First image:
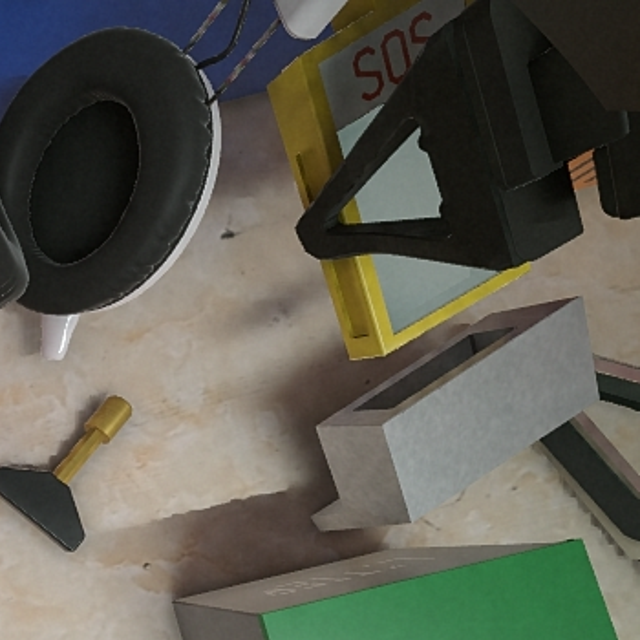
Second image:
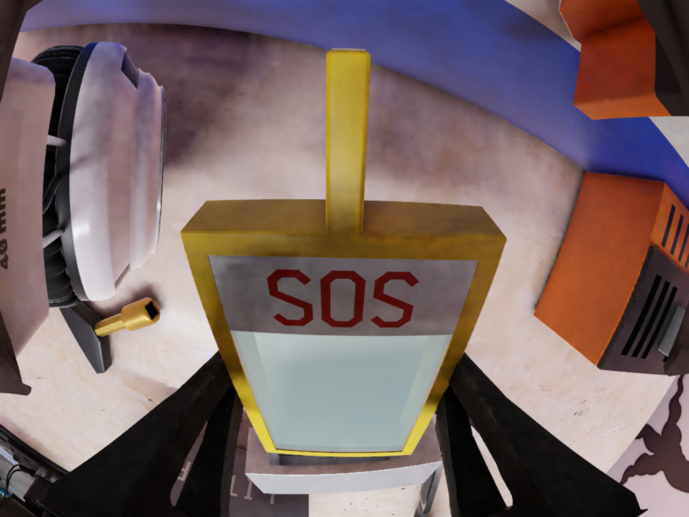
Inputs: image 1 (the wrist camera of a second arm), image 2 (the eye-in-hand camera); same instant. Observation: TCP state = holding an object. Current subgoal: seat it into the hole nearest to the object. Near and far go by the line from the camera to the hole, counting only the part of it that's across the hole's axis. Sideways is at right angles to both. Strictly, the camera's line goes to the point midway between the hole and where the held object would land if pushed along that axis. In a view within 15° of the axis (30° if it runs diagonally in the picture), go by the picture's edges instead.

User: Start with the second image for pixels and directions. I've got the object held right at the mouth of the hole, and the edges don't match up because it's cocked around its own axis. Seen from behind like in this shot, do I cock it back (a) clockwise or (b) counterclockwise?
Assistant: b

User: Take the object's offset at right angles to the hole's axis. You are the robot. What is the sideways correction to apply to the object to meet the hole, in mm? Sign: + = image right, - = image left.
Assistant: -2.7 mm

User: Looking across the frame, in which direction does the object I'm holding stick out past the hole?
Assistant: To the right.

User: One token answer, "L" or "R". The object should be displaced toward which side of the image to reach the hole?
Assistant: L

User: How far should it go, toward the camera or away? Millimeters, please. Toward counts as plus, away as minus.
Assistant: -4.2 mm
